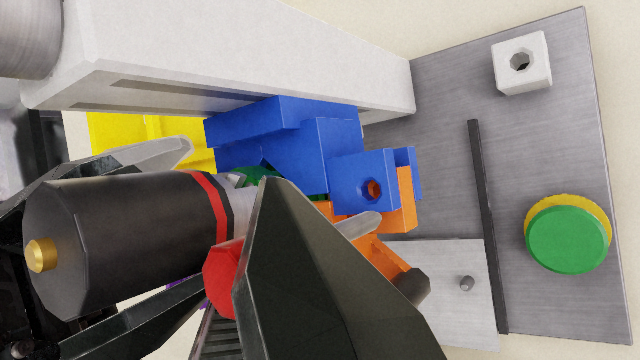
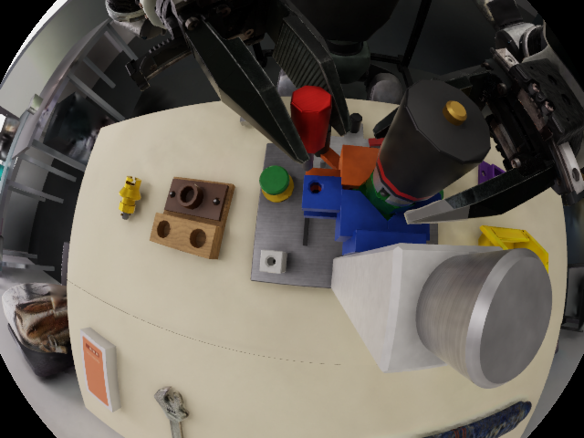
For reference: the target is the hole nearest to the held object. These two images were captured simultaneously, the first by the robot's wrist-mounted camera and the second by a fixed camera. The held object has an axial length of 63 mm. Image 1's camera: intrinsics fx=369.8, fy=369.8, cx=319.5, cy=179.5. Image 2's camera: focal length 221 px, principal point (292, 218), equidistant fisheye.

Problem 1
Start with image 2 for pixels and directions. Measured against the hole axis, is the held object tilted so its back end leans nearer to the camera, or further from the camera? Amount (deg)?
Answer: 1° further
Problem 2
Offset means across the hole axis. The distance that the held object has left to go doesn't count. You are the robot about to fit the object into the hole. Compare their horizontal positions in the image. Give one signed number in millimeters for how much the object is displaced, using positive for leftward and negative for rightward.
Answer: +4.9 mm
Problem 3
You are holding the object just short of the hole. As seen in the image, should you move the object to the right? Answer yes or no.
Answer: Yes
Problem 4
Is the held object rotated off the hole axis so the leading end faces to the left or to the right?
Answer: left
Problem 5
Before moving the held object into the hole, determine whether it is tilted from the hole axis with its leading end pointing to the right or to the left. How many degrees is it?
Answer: 4° left
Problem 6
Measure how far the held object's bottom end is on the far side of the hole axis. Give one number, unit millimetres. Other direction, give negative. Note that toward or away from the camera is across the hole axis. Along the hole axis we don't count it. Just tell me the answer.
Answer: 9.0
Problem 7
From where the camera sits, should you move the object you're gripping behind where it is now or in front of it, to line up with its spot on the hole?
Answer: In front
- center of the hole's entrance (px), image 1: (369, 190)
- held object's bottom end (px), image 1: (378, 216)
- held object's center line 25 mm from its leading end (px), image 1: (334, 236)
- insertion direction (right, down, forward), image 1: [0.56, -0.10, 0.82]
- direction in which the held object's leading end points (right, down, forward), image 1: [0.61, -0.14, 0.78]
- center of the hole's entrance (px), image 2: (315, 187)
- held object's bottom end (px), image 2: (306, 169)
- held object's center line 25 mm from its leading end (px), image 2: (308, 149)
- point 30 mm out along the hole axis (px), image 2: (315, 167)
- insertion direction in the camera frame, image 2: [0.11, 0.19, 0.98]
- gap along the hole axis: 7.5 mm
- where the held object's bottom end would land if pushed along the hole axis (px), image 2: (307, 174)
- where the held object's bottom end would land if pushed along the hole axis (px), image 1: (387, 212)
